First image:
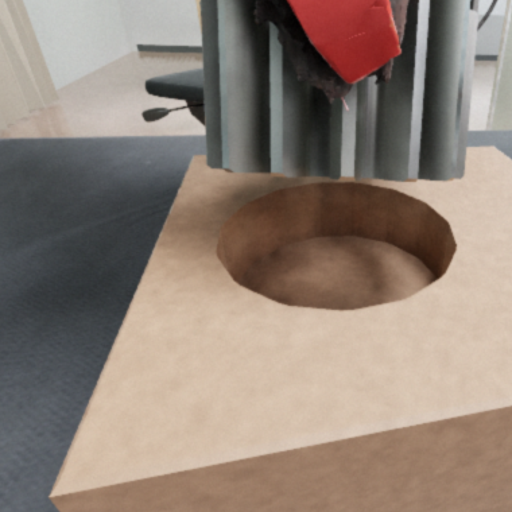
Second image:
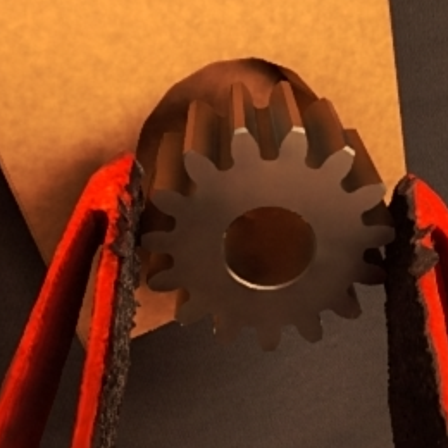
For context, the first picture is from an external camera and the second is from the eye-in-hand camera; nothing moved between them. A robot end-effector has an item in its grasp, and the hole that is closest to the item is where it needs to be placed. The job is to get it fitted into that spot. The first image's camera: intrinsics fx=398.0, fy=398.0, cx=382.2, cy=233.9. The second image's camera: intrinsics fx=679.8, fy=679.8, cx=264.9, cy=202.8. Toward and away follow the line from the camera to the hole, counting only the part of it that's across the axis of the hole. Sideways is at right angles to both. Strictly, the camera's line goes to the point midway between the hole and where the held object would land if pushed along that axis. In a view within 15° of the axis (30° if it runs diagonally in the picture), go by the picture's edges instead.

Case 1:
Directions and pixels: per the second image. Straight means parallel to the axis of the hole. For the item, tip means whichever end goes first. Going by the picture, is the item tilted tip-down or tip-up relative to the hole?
tip-up

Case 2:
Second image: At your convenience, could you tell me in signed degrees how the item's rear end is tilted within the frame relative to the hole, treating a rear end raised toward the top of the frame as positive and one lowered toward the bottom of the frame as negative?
-15°

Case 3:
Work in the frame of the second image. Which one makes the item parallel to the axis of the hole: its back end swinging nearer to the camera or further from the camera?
further

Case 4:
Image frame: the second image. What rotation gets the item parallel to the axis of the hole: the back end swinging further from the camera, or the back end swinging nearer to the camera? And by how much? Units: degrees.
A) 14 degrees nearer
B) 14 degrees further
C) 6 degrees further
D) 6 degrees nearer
B
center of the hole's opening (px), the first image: (340, 230)
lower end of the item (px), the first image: (339, 171)
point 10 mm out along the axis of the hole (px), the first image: (340, 182)
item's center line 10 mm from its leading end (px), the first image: (341, 112)
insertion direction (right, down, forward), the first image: [-0.06, 0.85, 0.53]
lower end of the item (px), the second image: (261, 184)
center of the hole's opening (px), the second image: (236, 161)
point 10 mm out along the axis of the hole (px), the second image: (255, 180)
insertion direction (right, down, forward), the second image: [-0.40, -0.41, 0.82]
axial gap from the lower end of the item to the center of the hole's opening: 12.2 mm
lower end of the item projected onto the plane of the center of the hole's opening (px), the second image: (238, 161)
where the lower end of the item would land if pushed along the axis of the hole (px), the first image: (339, 231)

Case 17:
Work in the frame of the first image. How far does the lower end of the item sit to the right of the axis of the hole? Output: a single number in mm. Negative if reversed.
0.0
